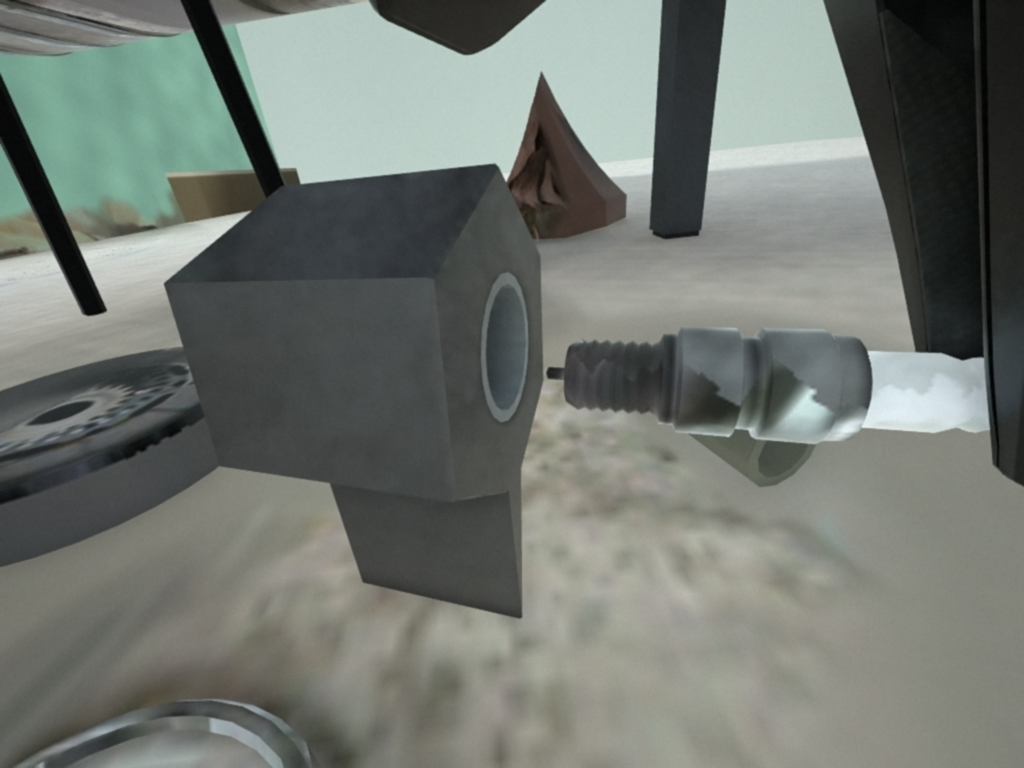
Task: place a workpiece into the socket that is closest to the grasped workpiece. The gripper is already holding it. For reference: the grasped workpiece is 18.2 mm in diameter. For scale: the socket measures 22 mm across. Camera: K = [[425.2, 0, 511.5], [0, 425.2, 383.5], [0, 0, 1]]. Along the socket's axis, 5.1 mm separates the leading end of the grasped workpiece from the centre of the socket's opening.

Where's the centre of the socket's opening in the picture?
(508, 348)
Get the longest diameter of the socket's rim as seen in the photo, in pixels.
126 px
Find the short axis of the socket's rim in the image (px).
39 px
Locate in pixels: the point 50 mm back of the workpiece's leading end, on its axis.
(855, 389)
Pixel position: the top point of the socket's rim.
(511, 284)
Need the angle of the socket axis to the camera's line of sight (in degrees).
72 degrees
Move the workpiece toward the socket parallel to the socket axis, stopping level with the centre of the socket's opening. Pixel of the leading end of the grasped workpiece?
(520, 371)
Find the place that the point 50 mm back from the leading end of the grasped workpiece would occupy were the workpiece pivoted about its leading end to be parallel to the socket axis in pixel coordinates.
(856, 388)
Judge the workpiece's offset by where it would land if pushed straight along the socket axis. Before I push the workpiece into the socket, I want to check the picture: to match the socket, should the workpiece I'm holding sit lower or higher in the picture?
higher
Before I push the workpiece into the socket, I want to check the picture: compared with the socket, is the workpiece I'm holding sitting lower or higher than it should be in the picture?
lower
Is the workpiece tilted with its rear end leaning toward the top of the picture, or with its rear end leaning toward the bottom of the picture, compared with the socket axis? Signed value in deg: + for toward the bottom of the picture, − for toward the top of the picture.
0
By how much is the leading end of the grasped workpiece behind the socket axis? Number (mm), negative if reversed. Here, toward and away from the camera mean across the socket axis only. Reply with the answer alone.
8
